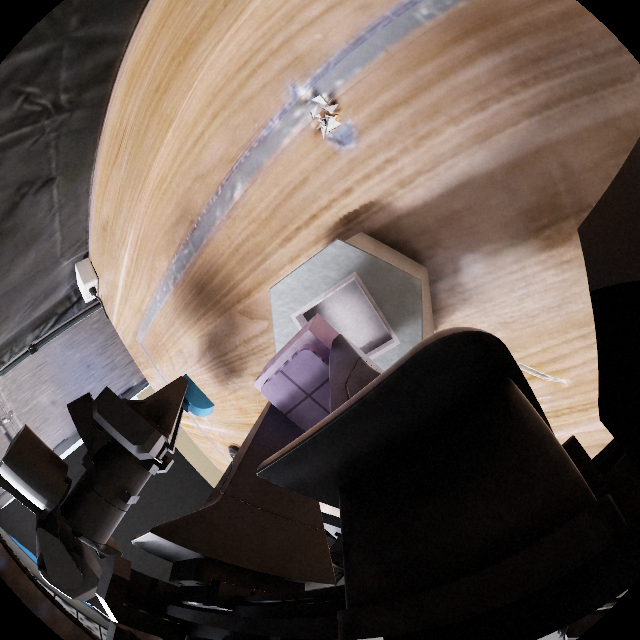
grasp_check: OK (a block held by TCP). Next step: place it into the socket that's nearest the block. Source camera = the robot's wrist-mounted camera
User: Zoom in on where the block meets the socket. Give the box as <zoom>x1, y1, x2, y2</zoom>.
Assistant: <zoom>210, 230, 420, 440</zoom>
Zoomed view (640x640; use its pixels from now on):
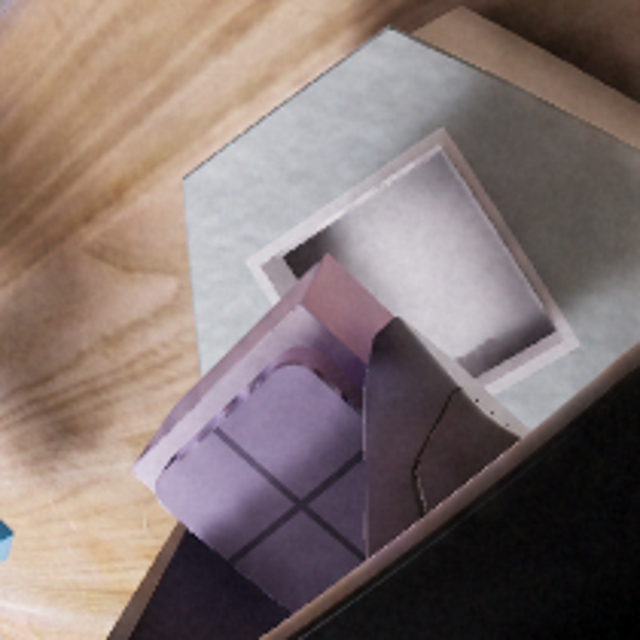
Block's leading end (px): [333, 410]
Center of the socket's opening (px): [407, 302]
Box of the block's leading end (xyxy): [176, 251, 498, 544]
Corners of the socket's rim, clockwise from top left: [259, 265], [439, 143], [564, 341], [376, 447]
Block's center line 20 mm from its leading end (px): [307, 487]
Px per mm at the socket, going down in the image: 6.5
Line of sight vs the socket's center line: 16°
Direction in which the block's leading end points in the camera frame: [0.14, -0.30, 0.94]
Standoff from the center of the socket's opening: 18.3 mm
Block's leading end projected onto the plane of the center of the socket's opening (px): [366, 374]
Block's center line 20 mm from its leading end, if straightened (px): [282, 463]
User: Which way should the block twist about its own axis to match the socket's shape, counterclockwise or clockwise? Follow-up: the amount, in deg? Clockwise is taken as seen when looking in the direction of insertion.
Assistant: Clockwise, 11°
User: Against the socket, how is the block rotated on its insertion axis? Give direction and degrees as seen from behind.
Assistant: Anticlockwise 11°
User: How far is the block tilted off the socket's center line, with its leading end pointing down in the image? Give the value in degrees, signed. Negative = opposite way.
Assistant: -8
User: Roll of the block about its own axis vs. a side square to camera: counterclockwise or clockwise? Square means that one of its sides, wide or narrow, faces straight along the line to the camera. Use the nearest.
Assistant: Clockwise
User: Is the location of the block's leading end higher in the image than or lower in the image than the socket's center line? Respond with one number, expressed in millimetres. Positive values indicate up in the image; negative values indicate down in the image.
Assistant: -11.8
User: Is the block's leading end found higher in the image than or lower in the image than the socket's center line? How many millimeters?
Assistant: Lower, 11.8 mm
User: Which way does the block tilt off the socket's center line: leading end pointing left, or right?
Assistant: Left
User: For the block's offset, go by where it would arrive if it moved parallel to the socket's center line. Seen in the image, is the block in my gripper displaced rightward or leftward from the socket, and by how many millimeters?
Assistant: Leftward, 6.2 mm
